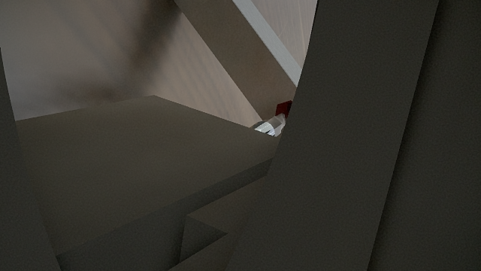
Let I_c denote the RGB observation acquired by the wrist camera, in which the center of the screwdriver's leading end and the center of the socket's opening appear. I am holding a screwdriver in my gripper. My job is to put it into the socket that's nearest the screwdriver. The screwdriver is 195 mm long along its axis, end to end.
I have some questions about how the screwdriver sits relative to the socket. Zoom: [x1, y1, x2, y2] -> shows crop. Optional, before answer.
[230, 60, 330, 160]
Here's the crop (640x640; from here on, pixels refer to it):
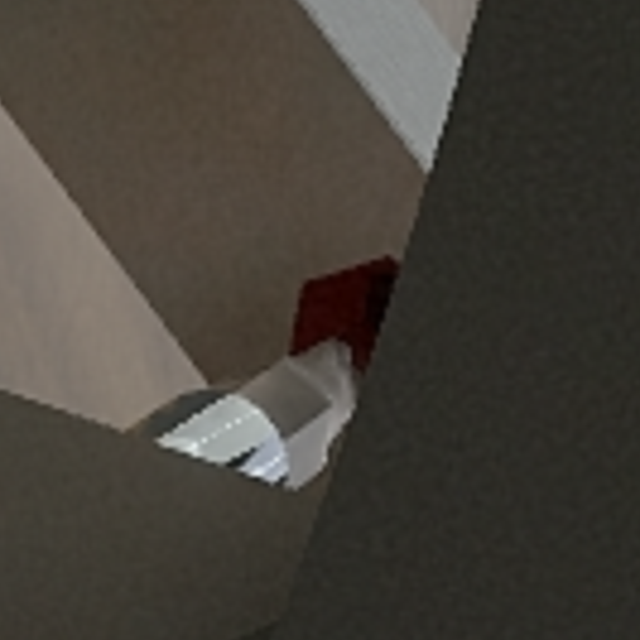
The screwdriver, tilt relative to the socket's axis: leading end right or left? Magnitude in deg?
Right, 1°
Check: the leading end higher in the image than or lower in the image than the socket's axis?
Lower
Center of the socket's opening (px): x=372, y=347
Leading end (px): x=344, y=371
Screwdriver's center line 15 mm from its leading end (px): x=268, y=426
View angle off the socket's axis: 20°
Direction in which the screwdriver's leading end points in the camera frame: [0.36, -0.24, 0.90]
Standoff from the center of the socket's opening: 2 mm
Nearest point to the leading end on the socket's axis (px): x=364, y=353
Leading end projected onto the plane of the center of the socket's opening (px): x=351, y=365
